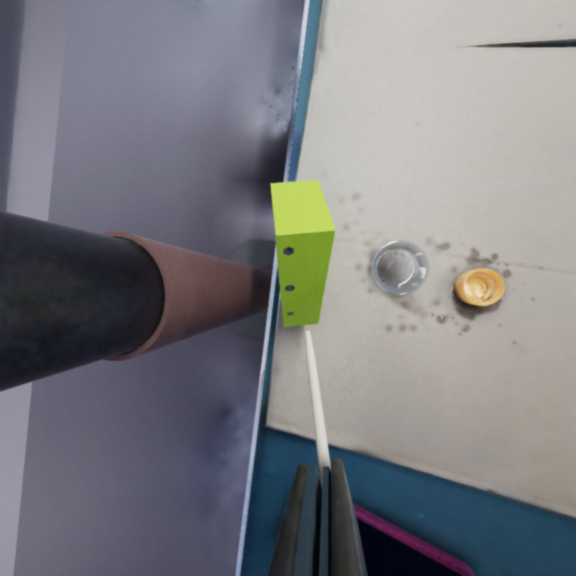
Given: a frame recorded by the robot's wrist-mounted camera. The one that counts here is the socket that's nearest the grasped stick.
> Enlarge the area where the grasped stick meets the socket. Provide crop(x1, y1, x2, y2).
crop(260, 270, 370, 380)
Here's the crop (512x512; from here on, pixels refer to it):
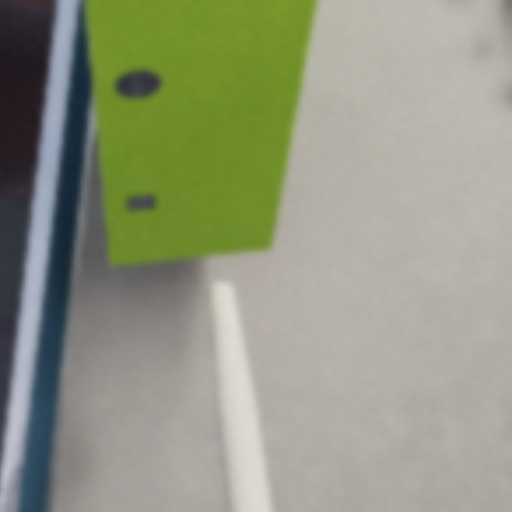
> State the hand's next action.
Tilt the grasped stick's tail end 2° right and 13° to the far side, pivoting on its leading end. Move the grasped stick 7 mm left and 9 mm to the near side. Then push it straight in.
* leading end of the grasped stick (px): (220, 287)
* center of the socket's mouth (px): (137, 84)
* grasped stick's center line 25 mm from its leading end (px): (243, 464)
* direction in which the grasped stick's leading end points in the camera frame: [-0.04, -0.65, 0.76]
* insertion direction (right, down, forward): [-0.10, -0.80, 0.60]
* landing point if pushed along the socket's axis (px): (191, 114)
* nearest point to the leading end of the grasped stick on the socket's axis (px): (161, 263)
